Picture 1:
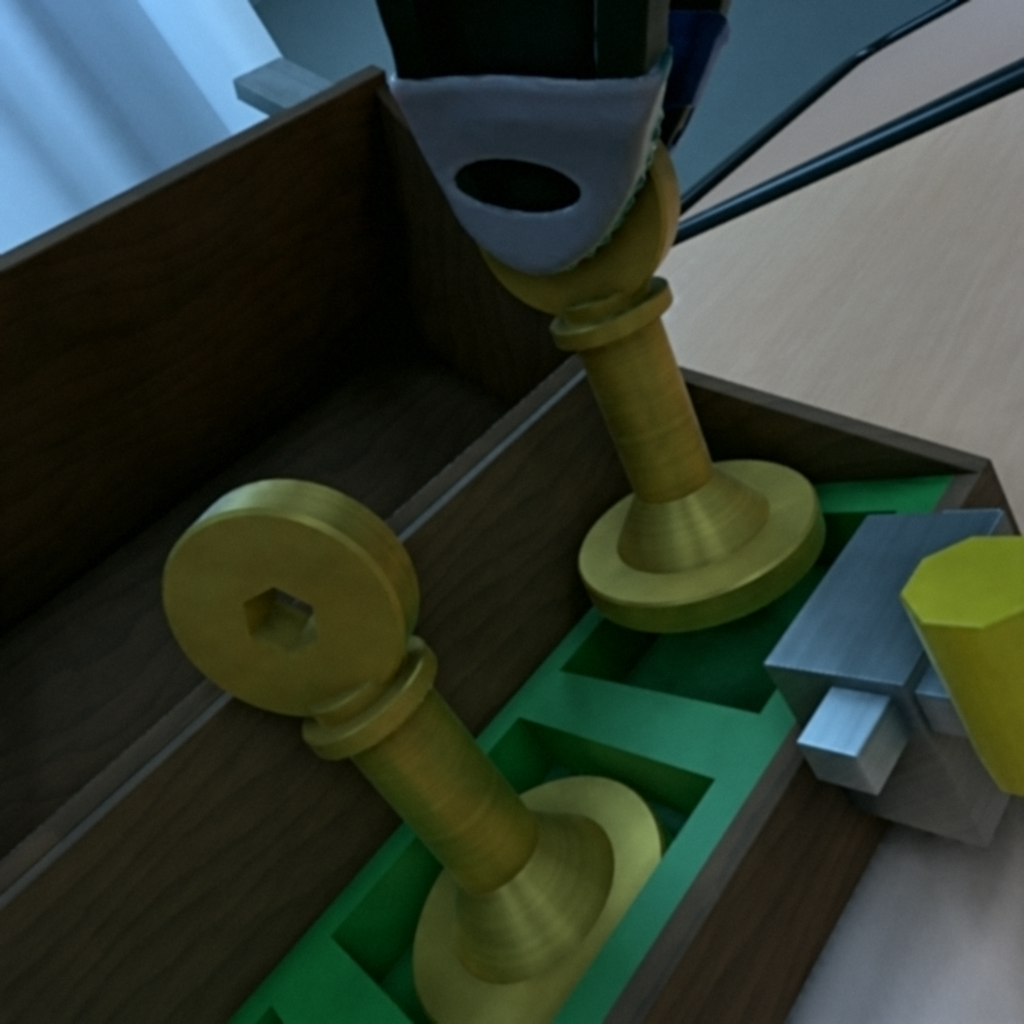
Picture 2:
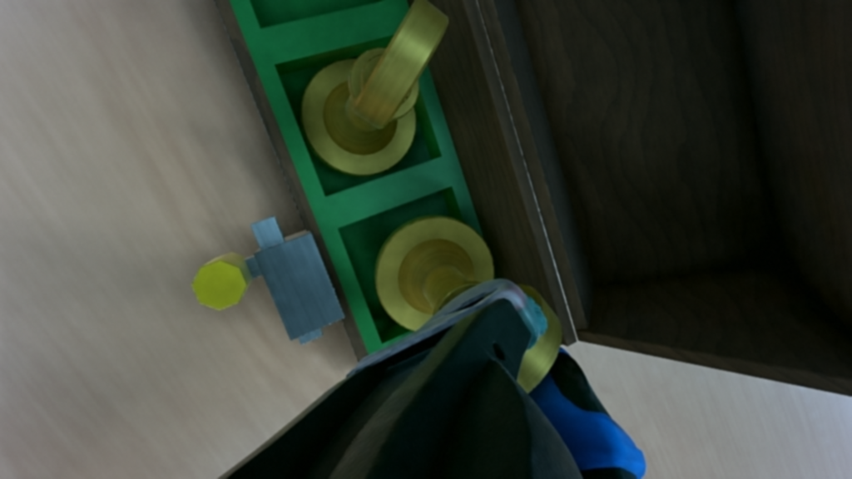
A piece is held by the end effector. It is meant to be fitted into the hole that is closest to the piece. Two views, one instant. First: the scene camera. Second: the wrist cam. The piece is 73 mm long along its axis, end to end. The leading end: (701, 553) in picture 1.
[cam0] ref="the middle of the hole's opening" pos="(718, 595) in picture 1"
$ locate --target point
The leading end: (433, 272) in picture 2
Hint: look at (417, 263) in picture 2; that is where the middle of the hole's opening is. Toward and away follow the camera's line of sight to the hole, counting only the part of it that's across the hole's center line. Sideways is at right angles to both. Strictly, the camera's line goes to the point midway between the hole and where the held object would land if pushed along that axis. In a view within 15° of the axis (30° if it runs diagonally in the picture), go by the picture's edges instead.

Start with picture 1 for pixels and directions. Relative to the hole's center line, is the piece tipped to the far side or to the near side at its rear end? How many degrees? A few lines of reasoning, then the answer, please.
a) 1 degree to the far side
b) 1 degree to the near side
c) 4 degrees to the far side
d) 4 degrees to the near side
If it were straight, the piece would be seen about 61° from end-on
It's seen about 57° from end-on
Its rear end leans 61 - 57 = 4° to the near side, so its leading end points to the far side
Answer: d

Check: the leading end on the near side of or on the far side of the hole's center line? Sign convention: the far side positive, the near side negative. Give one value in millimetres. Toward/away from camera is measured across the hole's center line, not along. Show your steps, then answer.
Picture 1: leading end at (701, 553), hole at (718, 595)
Picture 2: leading end at (433, 272), hole at (417, 263)
Let g be the gap along the axis, d the offset away from picture 1's camera, and s the offset to the right in picture 1
s ≈ 1.1 mm
In picture 1 it looks 7.3 mm out along the axis: 0.85 g + 0.53 d = 7.3
In picture 2 it looks 6.2 mm out along the axis: 0.31 g + 0.95 d + 0.08 s = 6.2
Solving: g = 5.7 mm, d = 4.6 mm
Answer: 4.6

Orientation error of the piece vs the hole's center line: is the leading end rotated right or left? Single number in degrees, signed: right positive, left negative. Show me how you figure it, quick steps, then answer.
Leading end at (701, 553)
50 mm back along its center line: (595, 273)
If it were straight, that would be at (549, 293)
The difference has a component of 49.5 px right
At about 7.08 px/mm, that's 49.5 / 7.08 = 7.0 mm
Its rear end leans asin(7.0 / 50) = 8° that way, so its leading end points left
Answer: -8
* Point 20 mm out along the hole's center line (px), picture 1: (661, 499)
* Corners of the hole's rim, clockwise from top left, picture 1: (690, 516), (899, 509), (760, 715), (557, 671)
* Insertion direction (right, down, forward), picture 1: [0.53, 0.78, 0.33]
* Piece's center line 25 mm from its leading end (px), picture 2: (450, 294)
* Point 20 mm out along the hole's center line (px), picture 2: (436, 271)
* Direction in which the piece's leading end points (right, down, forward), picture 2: [-0.18, -0.17, 0.97]
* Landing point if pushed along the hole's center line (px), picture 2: (427, 270)
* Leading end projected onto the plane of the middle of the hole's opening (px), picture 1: (716, 579)

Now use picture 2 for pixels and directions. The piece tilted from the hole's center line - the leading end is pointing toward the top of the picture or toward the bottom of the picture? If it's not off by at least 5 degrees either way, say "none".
Up

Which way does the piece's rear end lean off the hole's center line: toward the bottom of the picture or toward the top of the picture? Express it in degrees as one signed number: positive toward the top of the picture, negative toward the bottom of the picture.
-8

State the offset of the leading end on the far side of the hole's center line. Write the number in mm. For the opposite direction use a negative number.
4.6

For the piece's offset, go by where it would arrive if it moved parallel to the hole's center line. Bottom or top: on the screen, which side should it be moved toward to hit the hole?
top

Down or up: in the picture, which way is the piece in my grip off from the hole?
down

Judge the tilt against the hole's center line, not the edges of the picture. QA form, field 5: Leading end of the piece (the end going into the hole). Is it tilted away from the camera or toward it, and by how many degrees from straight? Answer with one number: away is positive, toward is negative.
4°

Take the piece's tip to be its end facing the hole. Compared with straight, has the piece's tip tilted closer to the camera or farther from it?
Farther from the camera.
